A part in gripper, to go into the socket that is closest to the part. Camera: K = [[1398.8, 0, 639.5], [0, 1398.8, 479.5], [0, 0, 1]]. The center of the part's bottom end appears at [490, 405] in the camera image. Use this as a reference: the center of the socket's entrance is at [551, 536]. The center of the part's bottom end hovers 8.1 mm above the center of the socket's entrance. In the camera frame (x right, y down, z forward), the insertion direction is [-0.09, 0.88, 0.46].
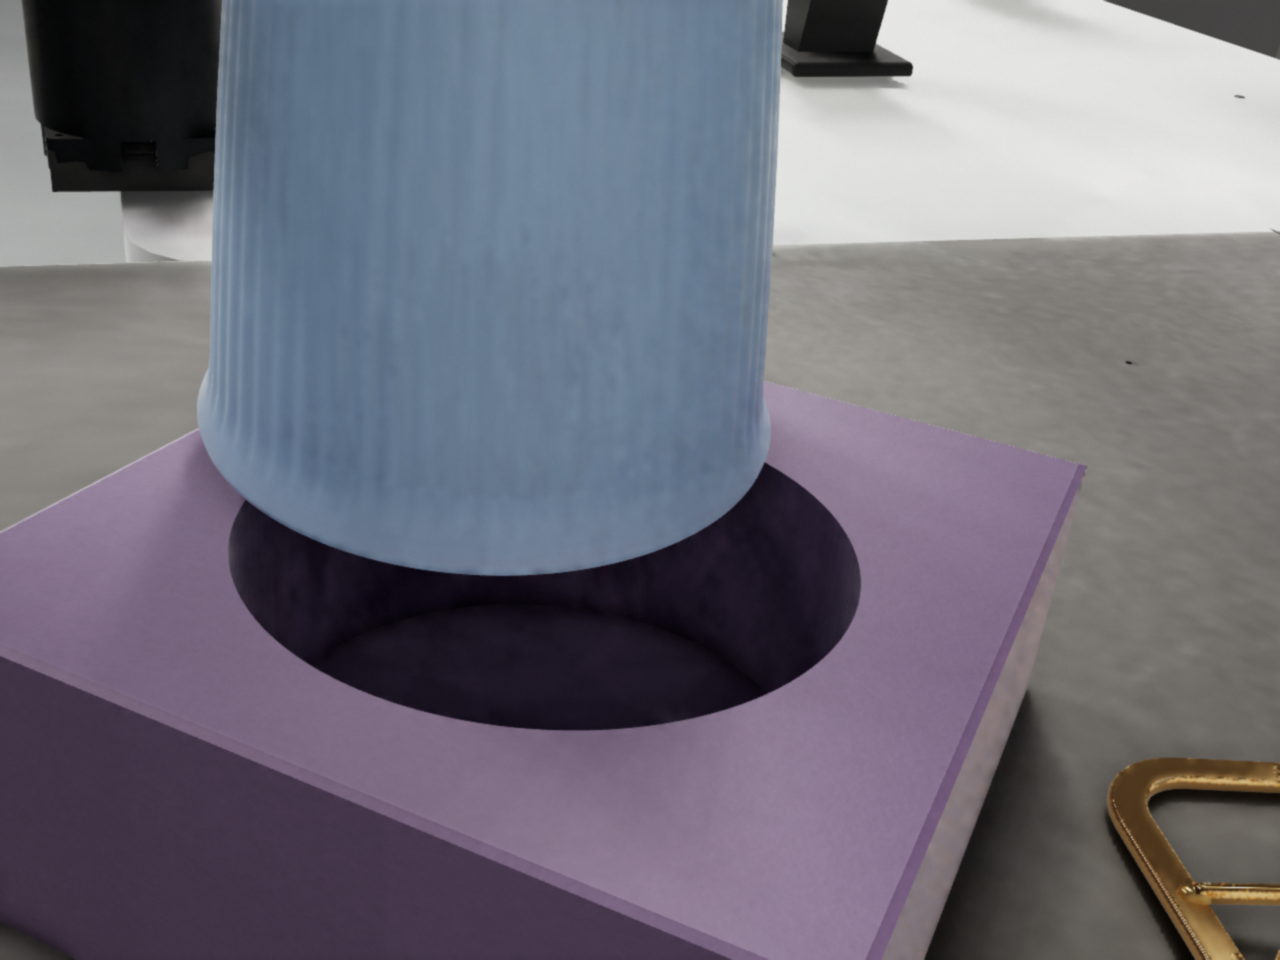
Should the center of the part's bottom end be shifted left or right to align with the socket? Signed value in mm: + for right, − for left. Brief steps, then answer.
Leading end at [490, 405], socket at [551, 536]
Gap along the axis ≈ 8.1 mm
Pushed straight in, it lands at [488, 453]
Its miss has a component of 67.2 px left
Scale that way ≈ 6.92 px/mm
Offset = 67.2 / 6.92 = 9.7 mm
Final answer: 9.7

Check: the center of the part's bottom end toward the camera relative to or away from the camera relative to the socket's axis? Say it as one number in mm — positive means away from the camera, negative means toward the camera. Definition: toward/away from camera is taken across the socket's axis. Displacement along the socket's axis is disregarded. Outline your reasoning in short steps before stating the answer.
Leading end at [490, 405], socket at [551, 536]
Gap along the axis ≈ 8.1 mm
Pushed straight in, it lands at [488, 453]
Its miss has a component of 79.0 px away from the camera
Scale that way ≈ 3.27 px/mm
Offset = 79.0 / 3.27 = 24.2 mm
Final answer: 24.2

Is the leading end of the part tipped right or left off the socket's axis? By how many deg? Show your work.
Leading end at [490, 405]
50 mm back along its center line: [505, 76]
If it were straight, that would be at [506, 64]
The difference has a component of 0.5 px right
At about 7.65 px/mm, that's 0.5 / 7.65 = 0.1 mm
Its upper end leans asin(0.1 / 50) = 0° that way
Final answer: 0°

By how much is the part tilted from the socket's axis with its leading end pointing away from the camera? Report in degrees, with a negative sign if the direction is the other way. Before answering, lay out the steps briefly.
If it were straight, the part would be seen about 65° from end-on
It's seen about 59° from end-on
Its upper end leans 65 - 59 = 6° toward the camera, so its leading end points away from the camera
Final answer: 6
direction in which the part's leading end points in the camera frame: [-0.10, 0.83, 0.56]
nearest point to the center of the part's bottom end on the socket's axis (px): [554, 484]
